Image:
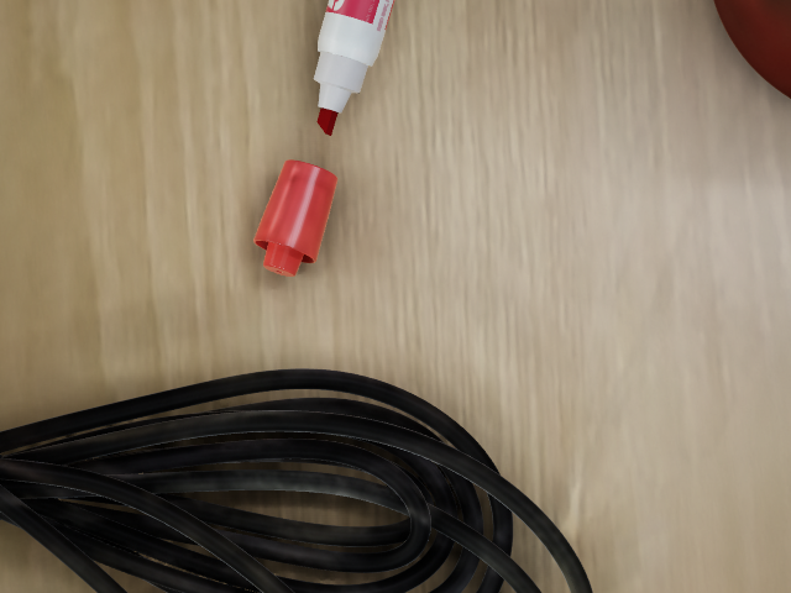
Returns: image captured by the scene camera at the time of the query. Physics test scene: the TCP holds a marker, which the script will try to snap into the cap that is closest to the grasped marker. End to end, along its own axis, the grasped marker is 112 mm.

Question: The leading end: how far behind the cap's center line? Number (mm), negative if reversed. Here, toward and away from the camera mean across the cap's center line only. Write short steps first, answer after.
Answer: Leading end at [325, 134], cap at [311, 169]
Gap along the axis ≈ 8.8 mm
Pushed straight in, it lands at [314, 165]
Its miss has a component of 5.5 px toward the viewer
Scale that way ≈ 0.69 px/mm
Offset = 5.5 / 0.69 = 8.0 mm
Final answer: -8.0
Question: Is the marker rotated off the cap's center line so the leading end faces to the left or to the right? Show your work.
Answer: Leading end at [325, 134]
30 mm back along its center line: [357, 24]
If it were straight, that would be at [359, 29]
The difference has a component of 3.6 px to the left
At about 3.78 px/mm, that's 3.6 / 3.78 = 1.0 mm
Its tail end leans asin(1.0 / 30) = 2° that way, so its leading end points to the right
Final answer: Right
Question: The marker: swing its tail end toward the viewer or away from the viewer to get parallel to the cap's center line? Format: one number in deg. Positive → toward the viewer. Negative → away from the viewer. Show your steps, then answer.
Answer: Leading end at [325, 134]
30 mm back along its center line: [357, 24]
If it were straight, that would be at [359, 29]
The difference has a component of 5.0 px toward the viewer
At about 0.98 px/mm, that's 5.0 / 0.98 = 5.1 mm
Its tail end leans asin(5.1 / 30) = 10° that way, so its leading end points away from the viewer
Final answer: -10
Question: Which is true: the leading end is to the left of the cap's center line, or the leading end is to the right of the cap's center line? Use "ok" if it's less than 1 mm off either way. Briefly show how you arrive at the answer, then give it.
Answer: Leading end at [325, 134], cap at [311, 169]
Gap along the axis ≈ 8.8 mm
Pushed straight in, it lands at [314, 165]
Its miss has a component of 1.3 px to the right
Scale that way ≈ 3.77 px/mm
Offset = 1.3 / 3.77 = 0.3 mm
Final answer: ok
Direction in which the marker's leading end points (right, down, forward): [-0.28, 0.96, 0.04]
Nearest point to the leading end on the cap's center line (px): [321, 139]
